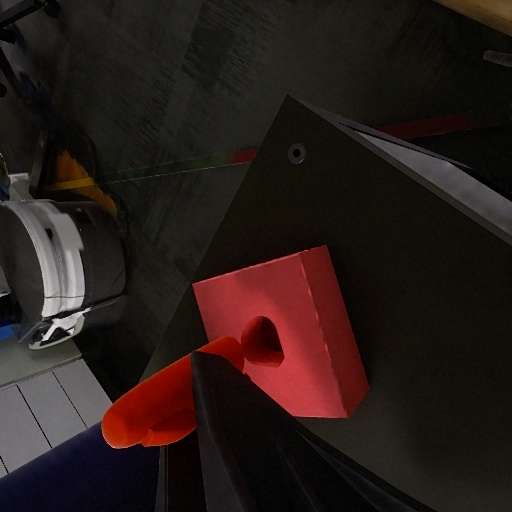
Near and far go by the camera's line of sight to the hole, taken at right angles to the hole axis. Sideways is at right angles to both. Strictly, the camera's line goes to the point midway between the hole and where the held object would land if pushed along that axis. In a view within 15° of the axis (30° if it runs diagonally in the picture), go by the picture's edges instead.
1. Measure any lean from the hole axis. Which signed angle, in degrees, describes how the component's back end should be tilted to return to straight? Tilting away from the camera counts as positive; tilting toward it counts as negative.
+4.3°
